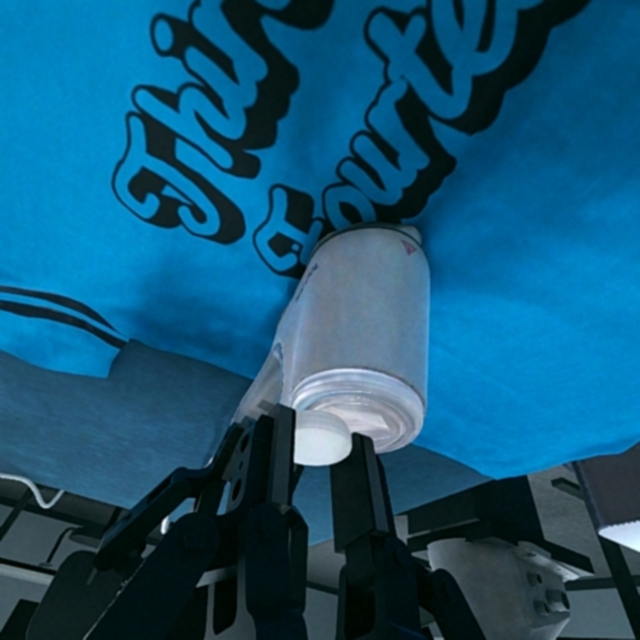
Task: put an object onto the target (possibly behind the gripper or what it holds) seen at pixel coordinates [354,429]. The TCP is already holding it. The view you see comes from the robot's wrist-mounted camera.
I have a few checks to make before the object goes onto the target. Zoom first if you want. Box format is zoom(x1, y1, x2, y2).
zoom(190, 300, 450, 560)
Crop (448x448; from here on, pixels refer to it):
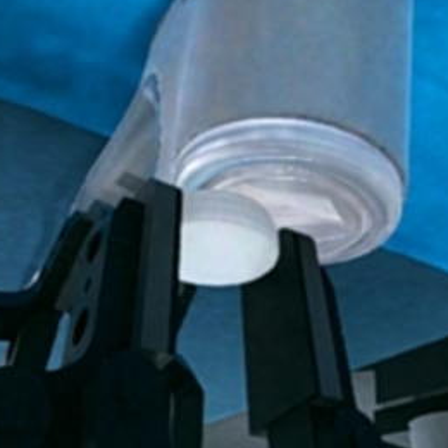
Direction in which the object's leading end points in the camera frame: [0.03, -0.67, 0.74]
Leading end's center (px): [213, 222]
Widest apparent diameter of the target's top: 166 px
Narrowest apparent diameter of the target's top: 83 px
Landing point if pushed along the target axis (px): [215, 207]
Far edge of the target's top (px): [275, 259]
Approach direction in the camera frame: [0.14, -0.69, 0.71]
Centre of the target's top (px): [282, 222]
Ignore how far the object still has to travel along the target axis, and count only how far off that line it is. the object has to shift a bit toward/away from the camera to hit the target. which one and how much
away, 2.5 mm
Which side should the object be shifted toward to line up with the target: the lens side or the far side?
the far side
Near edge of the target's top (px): [291, 177]
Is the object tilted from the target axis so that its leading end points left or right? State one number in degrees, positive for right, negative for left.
-6
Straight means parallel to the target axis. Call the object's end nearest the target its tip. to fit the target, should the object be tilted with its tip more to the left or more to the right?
right
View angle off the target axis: 61 degrees
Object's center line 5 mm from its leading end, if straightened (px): [210, 241]
